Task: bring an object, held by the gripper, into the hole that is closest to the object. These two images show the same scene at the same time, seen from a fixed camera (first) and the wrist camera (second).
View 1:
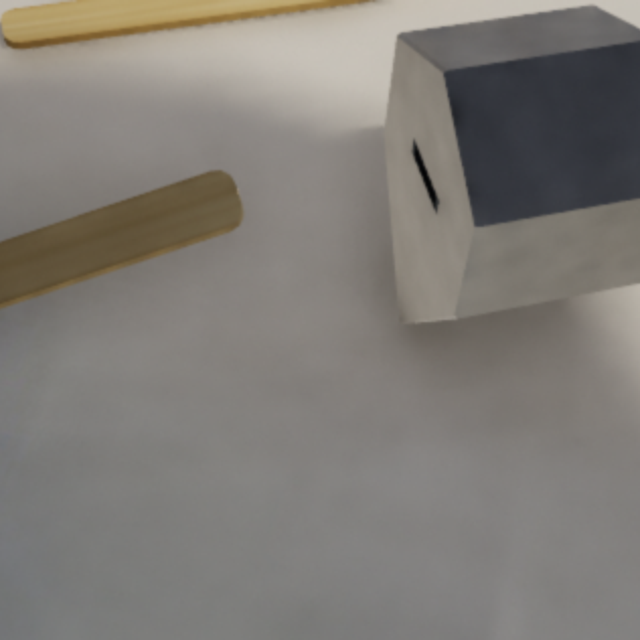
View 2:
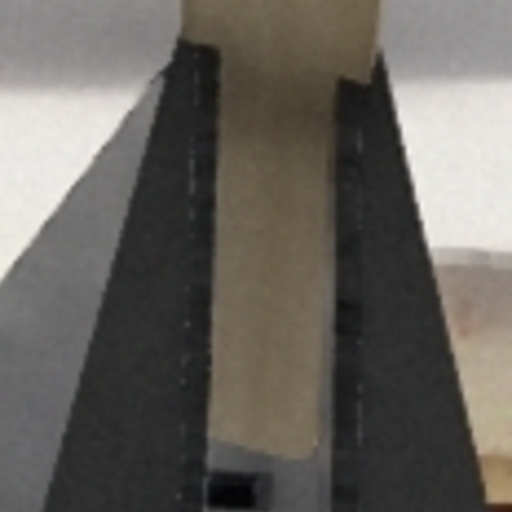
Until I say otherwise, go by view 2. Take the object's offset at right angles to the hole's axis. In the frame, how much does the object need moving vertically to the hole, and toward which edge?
1.7 mm, toward the bottom edge
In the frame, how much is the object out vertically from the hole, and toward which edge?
1.7 mm, toward the top edge
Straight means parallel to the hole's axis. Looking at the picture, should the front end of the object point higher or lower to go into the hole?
higher
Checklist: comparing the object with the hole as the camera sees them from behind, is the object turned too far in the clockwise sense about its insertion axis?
Yes
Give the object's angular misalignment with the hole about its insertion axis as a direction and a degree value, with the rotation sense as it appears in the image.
clockwise 14.0 deg
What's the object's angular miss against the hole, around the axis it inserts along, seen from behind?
14.0 degrees clockwise
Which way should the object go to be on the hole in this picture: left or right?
left
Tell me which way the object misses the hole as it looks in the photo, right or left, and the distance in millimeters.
Right, 3.7 millimeters
